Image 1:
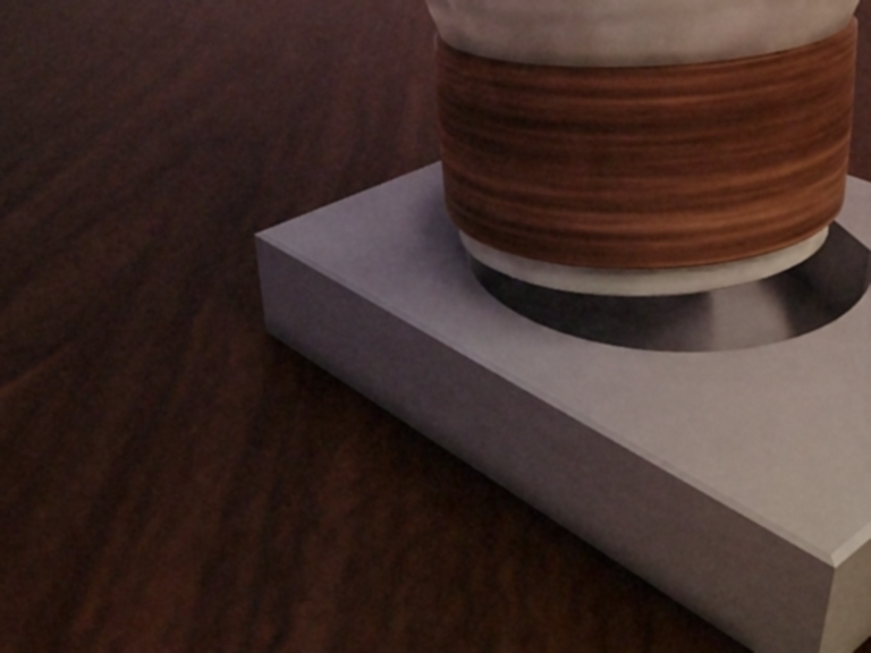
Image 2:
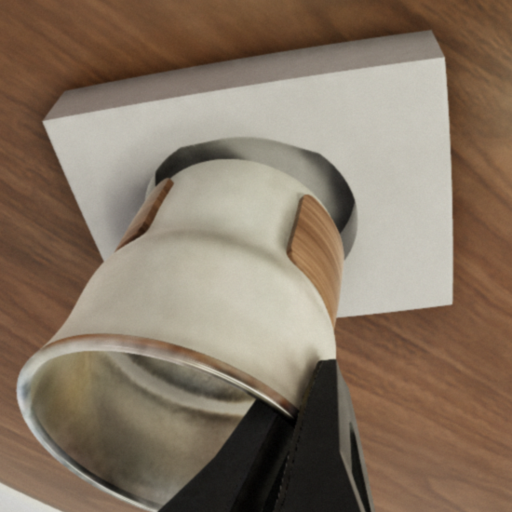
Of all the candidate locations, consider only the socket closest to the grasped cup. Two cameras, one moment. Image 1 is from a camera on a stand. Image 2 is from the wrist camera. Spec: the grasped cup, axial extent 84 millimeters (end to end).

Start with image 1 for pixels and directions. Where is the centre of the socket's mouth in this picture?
(664, 244)

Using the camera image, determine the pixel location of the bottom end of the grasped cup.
(639, 227)

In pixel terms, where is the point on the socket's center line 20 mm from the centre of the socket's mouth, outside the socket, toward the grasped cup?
(672, 141)

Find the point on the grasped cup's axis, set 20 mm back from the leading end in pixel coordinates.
(639, 118)

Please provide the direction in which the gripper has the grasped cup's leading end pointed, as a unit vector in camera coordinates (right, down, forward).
[0.07, 0.90, 0.42]

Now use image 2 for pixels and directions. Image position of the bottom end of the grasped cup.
(242, 240)

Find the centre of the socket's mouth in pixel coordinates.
(249, 223)

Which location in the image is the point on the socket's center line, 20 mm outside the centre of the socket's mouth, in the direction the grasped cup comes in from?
(243, 264)

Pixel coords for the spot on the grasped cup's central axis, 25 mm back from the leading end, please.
(224, 291)

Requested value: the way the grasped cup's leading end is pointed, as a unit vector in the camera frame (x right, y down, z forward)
[0.24, -0.52, 0.82]

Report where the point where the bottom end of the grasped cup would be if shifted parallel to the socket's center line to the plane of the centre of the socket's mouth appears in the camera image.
(243, 233)

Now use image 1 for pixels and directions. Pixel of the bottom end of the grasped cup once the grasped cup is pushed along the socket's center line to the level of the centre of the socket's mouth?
(638, 245)

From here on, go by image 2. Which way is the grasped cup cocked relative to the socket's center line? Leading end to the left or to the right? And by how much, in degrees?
7.0° right

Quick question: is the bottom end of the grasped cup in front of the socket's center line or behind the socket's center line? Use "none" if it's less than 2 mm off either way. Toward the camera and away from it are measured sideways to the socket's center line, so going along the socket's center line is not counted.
Behind

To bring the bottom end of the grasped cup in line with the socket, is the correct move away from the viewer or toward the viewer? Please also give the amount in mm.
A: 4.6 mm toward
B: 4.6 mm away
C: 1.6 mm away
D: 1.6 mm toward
A

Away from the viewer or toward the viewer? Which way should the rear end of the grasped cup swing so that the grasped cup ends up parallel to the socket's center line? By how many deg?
0.7° away

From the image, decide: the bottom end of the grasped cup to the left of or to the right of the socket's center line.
Left

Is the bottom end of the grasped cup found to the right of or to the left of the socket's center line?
Left

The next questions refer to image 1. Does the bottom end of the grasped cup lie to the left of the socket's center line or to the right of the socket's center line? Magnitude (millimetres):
4.7 mm left

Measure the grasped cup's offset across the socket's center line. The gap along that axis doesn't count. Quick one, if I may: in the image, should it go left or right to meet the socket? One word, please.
right
